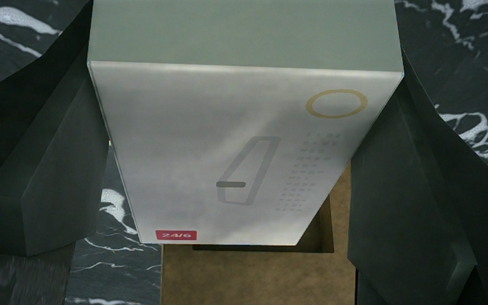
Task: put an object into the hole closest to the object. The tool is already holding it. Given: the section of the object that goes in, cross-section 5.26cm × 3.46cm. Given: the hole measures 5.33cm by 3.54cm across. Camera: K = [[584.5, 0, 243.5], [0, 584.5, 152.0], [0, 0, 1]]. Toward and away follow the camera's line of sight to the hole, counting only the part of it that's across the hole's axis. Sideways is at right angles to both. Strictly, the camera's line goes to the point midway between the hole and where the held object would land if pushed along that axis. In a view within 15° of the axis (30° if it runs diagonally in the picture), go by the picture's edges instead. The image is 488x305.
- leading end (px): x=219, y=196
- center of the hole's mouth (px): x=262, y=206
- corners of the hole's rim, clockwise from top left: x=193, y=160, x=327, y=166, x=334, y=253, x=191, y=250
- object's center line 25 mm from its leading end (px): x=222, y=169
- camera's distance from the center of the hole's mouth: 22.3 cm
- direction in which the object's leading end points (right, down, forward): [-0.08, 0.40, 0.91]
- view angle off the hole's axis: 22 deg
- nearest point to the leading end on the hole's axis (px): x=271, y=190
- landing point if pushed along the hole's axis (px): x=214, y=212

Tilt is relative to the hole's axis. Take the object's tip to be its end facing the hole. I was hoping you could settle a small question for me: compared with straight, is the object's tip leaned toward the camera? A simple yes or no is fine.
No

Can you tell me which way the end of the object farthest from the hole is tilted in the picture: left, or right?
Left

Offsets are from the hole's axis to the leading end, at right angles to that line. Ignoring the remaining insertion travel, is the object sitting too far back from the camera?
No.

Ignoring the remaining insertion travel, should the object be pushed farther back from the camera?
Yes.
